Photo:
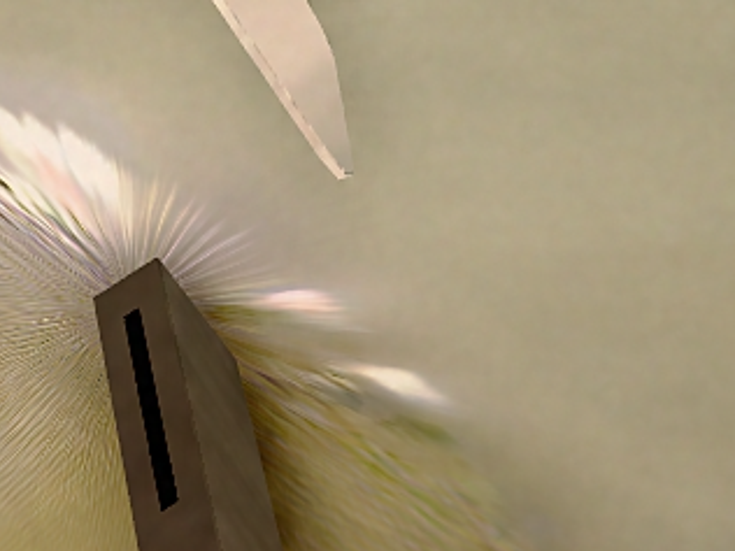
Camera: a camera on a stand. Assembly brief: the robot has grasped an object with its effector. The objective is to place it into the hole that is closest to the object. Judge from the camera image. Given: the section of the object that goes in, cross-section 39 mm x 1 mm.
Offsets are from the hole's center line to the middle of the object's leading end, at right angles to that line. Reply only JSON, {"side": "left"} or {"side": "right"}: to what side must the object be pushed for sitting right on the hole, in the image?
{"side": "left"}
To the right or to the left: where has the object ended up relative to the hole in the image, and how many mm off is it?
To the right, 32.4 mm
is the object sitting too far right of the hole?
yes
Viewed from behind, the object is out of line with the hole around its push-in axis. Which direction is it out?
Clockwise
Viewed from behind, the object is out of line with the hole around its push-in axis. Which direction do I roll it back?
Counterclockwise
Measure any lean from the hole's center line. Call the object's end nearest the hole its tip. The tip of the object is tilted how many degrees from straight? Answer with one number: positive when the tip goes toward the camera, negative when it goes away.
+2°
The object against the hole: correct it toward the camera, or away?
toward the camera
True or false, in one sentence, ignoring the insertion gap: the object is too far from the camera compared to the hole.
True, it is too far from the camera.
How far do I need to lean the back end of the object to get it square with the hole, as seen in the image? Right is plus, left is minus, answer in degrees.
-2°
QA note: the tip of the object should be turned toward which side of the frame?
Right
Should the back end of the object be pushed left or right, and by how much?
Left, 2°
